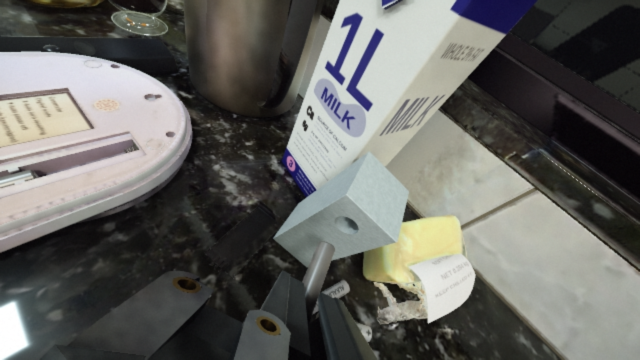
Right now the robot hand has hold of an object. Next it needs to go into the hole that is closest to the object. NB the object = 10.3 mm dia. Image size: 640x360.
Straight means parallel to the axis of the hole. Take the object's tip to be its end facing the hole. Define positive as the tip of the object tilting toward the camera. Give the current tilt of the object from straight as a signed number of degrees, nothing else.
9.0
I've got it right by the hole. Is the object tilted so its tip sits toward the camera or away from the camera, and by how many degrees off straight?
Tip toward the camera, 9.0°
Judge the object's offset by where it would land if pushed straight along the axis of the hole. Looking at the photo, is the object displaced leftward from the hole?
Yes
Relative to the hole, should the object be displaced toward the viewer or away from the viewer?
Toward the viewer
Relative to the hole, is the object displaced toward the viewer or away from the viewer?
Away from the viewer
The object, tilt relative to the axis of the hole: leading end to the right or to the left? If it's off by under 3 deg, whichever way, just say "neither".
Left
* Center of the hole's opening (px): [346, 225]
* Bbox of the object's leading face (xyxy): [318, 240, 335, 249]
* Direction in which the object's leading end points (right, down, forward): [0.37, -0.73, 0.58]
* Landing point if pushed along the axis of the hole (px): [335, 227]
